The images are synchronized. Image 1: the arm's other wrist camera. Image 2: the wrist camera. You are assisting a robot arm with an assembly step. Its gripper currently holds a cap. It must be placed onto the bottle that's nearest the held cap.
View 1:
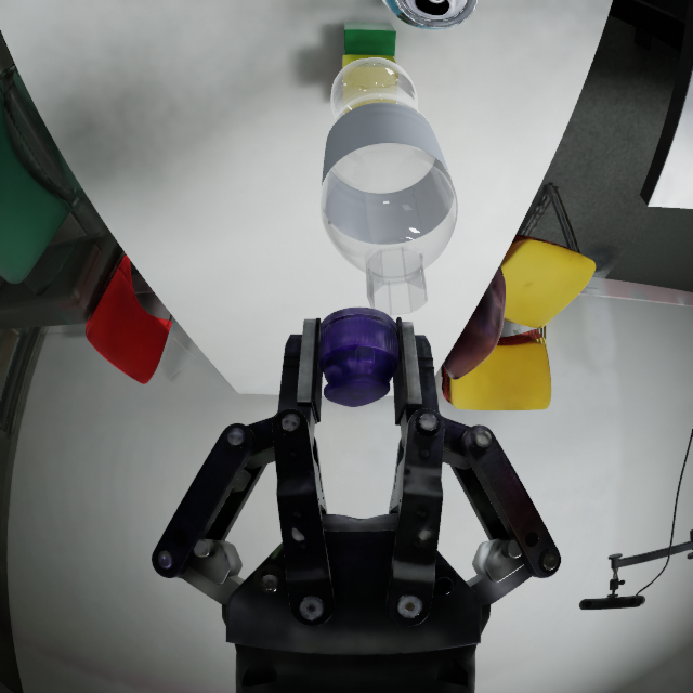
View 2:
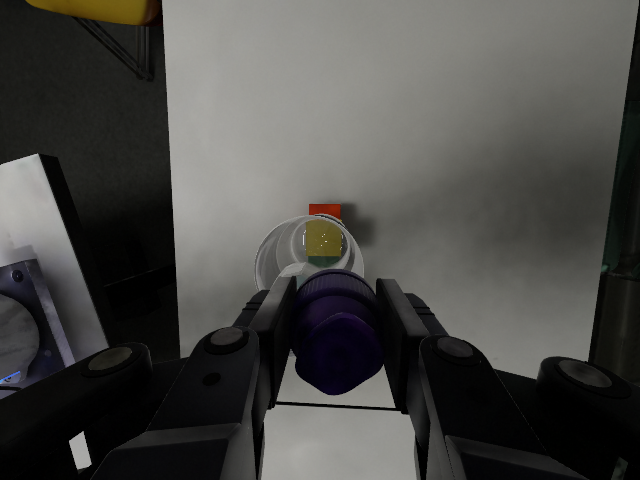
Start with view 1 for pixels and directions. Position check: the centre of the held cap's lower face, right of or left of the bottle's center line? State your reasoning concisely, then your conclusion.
Leading end at [358, 331], bottle at [398, 299]
Gap along the axis ≈ 14.0 mm
Pushed straight on, it lands at [357, 302]
Its miss has a component of 40.3 px left
Scale that way ≈ 2.35 px/mm
Offset = 40.3 / 2.35 = 17.1 mm
Answer: left

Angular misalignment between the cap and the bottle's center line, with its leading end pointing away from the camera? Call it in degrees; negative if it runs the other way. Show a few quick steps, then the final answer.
If it were straight, the cap would be seen about 61° from end-on
It's seen about 55° from end-on
Its tail end leans 61 - 55 = 6° towards the camera, so its leading end points away from the camera
Answer: 6

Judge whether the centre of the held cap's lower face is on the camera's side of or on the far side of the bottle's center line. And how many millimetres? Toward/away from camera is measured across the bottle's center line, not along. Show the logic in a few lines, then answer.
View 1: leading end at [358, 331], bottle at [398, 299]
View 2: leading end at [335, 309], bottle at [296, 301]
Let g be the gap along the axis, d the offset away from view 1's camera, and s the offset to the right in view 1
s ≈ -17.2 mm
In view 1 it looks 11.5 mm out along the axis: 0.83 g + 0.55 d + 0.04 s = 11.5
In view 2 it looks -3.0 mm out along the axis: 0.37 g - 0.82 d + 0.43 s = -3.0
Solving: g = 14.0 mm, d = 1.0 mm
Answer: far side, 1.0 mm
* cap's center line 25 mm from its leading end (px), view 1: [358, 386]
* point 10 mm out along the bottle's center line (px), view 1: [399, 319]
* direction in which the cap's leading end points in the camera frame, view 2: [0.05, -0.21, 0.98]
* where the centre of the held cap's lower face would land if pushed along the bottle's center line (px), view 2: [335, 296]
